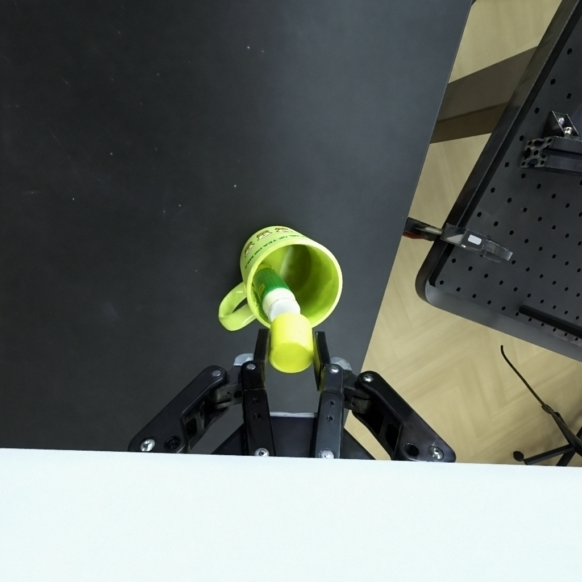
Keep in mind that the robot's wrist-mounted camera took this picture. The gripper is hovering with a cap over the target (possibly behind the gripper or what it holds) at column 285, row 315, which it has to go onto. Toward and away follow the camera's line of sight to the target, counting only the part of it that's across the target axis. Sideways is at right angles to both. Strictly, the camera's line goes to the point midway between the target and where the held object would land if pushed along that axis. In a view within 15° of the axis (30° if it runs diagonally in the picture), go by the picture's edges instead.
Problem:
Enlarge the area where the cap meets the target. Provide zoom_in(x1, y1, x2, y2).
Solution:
zoom_in(230, 280, 330, 380)
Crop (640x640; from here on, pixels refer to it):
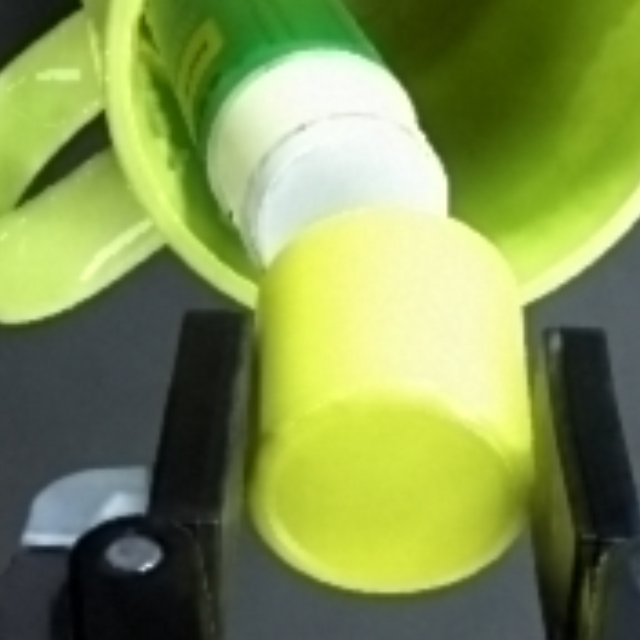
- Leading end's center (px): (388, 311)
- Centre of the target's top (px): (353, 226)
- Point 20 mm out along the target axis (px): (390, 296)
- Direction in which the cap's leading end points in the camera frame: [-0.01, -0.55, 0.84]
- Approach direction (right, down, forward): [-0.23, -0.33, 0.92]

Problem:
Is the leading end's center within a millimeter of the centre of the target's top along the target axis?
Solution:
No
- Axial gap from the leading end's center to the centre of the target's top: 20.1 mm
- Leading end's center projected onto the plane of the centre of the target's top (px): (351, 239)
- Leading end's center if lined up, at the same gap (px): (390, 297)

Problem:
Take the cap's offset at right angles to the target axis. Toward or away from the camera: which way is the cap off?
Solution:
Away from the camera

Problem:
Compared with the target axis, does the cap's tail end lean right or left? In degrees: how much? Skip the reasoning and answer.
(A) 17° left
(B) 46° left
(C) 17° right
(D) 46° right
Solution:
A

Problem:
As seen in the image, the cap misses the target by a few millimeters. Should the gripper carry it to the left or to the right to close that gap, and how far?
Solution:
To the right, 1.0 mm

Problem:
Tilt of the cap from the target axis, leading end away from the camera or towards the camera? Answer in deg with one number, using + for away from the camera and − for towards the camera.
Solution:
-7

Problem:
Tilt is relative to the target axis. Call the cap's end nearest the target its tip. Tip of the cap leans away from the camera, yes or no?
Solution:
No
